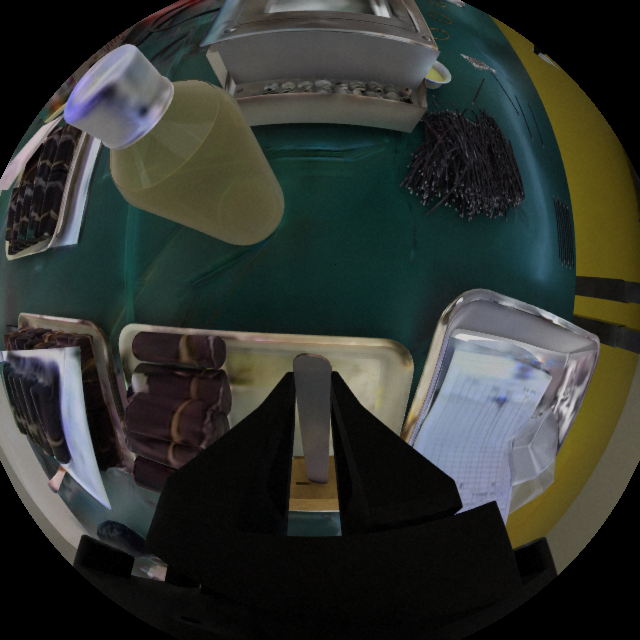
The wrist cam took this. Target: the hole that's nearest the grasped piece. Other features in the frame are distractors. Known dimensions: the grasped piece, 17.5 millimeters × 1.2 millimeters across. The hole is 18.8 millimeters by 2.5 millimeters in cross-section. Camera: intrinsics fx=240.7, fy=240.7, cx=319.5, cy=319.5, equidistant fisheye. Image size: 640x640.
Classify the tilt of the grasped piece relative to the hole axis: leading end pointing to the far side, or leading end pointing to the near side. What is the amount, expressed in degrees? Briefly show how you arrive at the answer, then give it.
Leading end at (317, 482)
50 mm back along its center line: (316, 459)
If it were straight, that would be at (316, 454)
The difference has a component of 5.4 px to the near side
At about 1.13 px/mm, that's 5.4 / 1.13 = 4.8 mm
Its rear end leans asin(4.8 / 50) = 6° that way, so its leading end points to the far side
Answer: Far side, 6°
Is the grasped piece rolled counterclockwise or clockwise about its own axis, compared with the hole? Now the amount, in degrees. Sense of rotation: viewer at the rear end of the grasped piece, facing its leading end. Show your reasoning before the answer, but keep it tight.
Across its leading end, its midline runs from (311, 481) to (324, 484)
Matched to the hole, that would run from (311, 482) to (324, 482)
So it's rolled about 12° clockwise
Answer: Clockwise, 12°
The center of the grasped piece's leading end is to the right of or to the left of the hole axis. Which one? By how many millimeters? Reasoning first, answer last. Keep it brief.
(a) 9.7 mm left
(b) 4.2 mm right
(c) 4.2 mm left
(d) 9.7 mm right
Leading end at (317, 482), hole at (306, 483)
Gap along the axis ≈ 1.2 mm
Pushed straight in, it lands at (317, 483)
Its miss has a component of 11.2 px right
Scale that way ≈ 1.15 px/mm
Offset = 11.2 / 1.15 = 9.7 mm
Answer: d
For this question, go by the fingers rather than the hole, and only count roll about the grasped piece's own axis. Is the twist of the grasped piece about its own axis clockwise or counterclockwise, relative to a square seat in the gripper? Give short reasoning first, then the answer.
Across its leading end, its midline runs from (311, 481) to (324, 484)
Square in the fingers, that would run from (311, 482) to (324, 482)
So it's rolled about 13° clockwise
Answer: Clockwise
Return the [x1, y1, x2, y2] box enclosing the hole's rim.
[295, 482, 317, 484]
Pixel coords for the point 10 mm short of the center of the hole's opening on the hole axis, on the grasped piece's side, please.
(305, 478)
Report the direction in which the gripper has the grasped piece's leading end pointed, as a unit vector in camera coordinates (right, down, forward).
[0.01, 0.86, 0.52]
